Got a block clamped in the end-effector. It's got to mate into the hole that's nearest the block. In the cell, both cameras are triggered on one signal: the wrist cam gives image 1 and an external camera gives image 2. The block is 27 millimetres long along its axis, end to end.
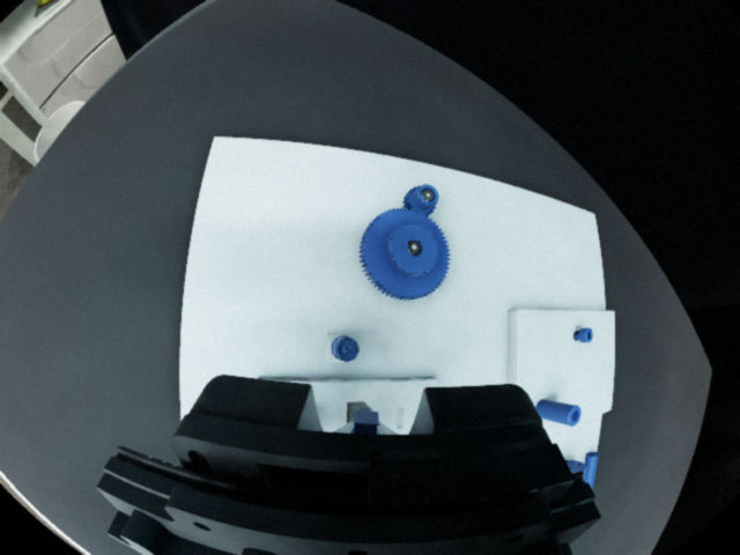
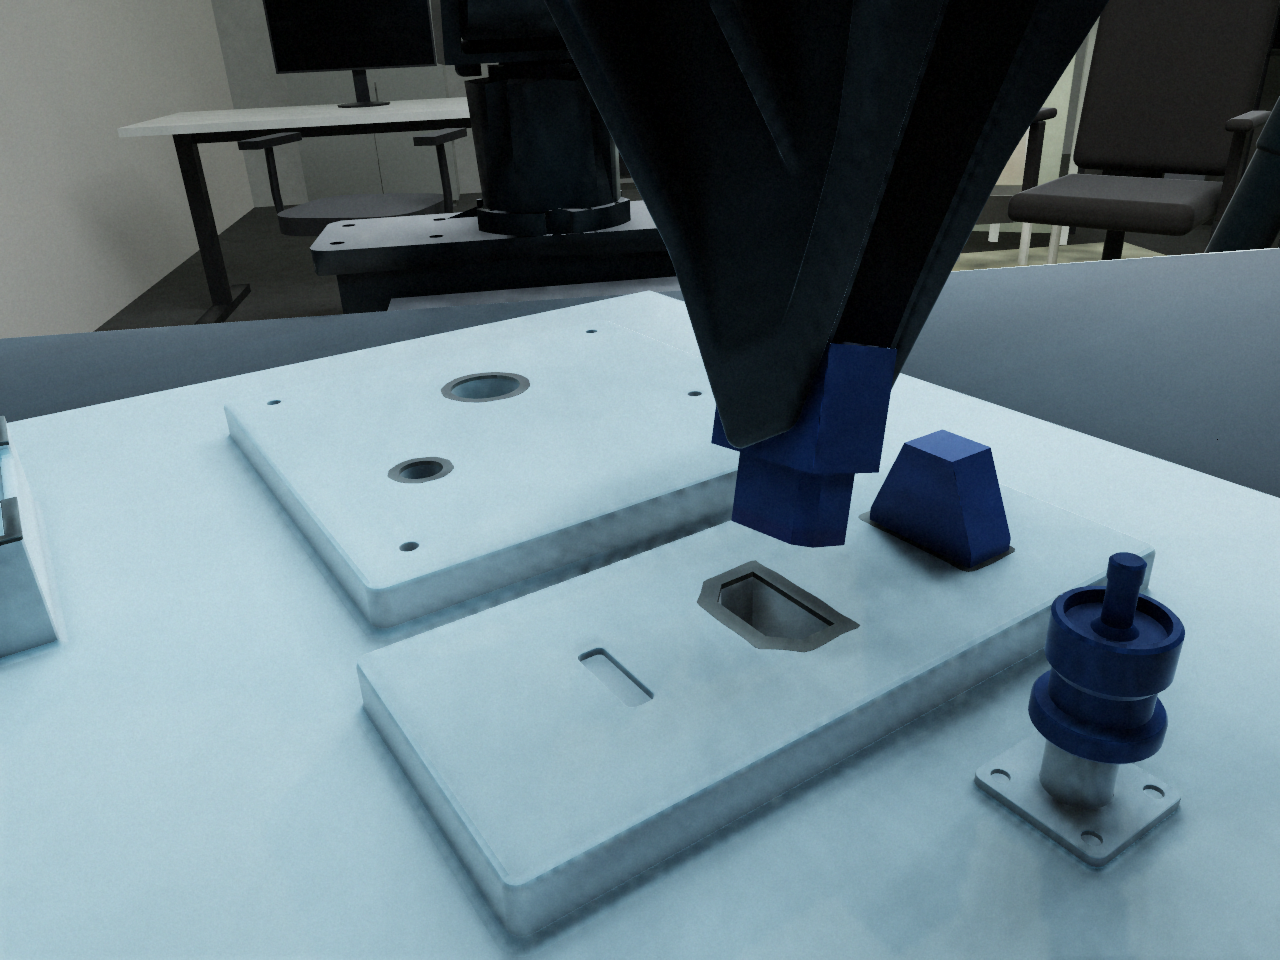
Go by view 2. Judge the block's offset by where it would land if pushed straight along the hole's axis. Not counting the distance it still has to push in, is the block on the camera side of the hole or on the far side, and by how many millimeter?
On the camera side, 3.1 mm.
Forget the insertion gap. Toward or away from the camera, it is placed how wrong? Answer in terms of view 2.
Too much toward the camera
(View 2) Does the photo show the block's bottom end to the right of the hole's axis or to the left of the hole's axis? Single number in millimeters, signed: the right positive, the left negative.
1.9
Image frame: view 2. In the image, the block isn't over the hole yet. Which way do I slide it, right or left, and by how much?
Left, 1.9 mm
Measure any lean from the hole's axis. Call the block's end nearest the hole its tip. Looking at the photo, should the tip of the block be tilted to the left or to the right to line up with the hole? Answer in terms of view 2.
To the right.
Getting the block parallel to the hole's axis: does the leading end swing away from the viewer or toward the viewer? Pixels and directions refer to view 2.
away
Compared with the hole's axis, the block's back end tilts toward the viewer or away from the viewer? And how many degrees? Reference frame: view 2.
away, 16°
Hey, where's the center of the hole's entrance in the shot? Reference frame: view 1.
(358, 420)
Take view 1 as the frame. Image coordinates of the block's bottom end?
(366, 421)
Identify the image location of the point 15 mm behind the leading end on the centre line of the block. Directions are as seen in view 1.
(365, 432)
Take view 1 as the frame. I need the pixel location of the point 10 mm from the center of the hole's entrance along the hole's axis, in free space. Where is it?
(362, 424)
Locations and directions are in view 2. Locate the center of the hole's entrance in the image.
(766, 607)
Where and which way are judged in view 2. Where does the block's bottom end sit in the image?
(781, 531)
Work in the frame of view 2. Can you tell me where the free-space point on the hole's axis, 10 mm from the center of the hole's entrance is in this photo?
(767, 548)
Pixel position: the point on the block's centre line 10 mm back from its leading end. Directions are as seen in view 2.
(791, 460)
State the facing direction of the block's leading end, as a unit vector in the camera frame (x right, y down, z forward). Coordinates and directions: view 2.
[-0.11, 0.98, 0.19]
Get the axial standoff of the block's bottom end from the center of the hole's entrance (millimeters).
14.6 mm
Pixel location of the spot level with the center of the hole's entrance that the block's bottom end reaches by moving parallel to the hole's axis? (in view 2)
(779, 619)
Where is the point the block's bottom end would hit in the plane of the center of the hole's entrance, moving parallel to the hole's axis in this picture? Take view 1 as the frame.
(360, 414)
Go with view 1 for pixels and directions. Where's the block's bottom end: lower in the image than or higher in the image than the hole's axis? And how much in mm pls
higher, 3.5 mm
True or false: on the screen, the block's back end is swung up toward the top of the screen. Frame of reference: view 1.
False
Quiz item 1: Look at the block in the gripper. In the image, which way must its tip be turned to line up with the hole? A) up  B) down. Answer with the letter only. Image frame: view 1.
B
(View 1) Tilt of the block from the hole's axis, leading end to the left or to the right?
right
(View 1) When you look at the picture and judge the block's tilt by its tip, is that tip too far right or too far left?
The tip is too far right.
